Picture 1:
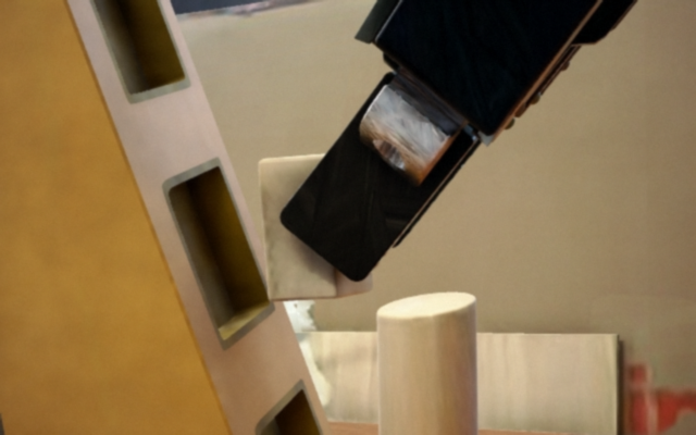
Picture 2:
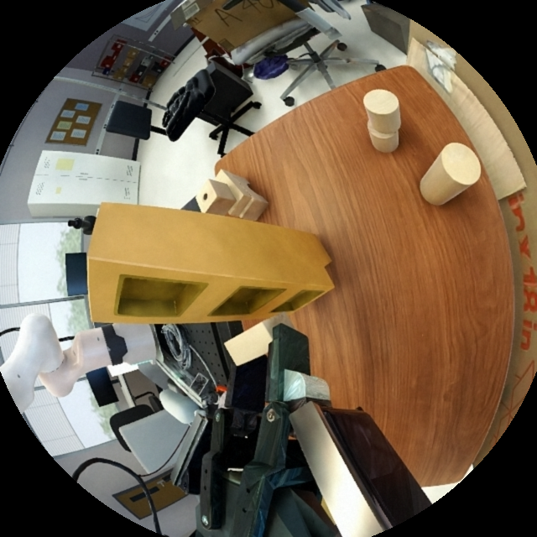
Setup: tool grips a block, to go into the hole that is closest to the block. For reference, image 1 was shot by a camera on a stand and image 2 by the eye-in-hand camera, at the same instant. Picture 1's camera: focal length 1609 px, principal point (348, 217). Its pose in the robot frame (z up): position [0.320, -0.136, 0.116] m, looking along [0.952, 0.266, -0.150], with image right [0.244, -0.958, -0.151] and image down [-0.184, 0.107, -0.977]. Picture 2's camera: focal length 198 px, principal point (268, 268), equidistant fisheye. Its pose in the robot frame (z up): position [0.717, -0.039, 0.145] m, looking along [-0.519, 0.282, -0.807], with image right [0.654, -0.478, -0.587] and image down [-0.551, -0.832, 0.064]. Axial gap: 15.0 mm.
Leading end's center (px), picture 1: (284, 229)
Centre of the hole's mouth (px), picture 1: (220, 249)
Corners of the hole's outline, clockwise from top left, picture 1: (165, 189), (219, 165), (271, 304), (223, 341)
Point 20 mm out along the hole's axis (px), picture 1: (305, 220)
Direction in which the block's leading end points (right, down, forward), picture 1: [-0.96, 0.08, 0.26]
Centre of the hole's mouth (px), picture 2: (246, 303)
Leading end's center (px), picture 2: (254, 327)
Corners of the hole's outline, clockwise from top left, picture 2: (209, 315), (241, 287), (284, 290), (250, 313)
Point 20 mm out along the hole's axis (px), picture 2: (257, 335)
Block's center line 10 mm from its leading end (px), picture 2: (263, 342)
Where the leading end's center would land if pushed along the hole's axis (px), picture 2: (246, 303)
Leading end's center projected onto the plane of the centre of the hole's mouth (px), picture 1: (220, 251)
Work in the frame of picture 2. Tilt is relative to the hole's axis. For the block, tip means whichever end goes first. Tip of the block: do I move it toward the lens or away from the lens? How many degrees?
Away from the lens, 10°
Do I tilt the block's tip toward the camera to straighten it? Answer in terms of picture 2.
No.
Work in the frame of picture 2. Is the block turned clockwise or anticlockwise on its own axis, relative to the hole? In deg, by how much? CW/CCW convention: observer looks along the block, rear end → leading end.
Clockwise, 10 degrees
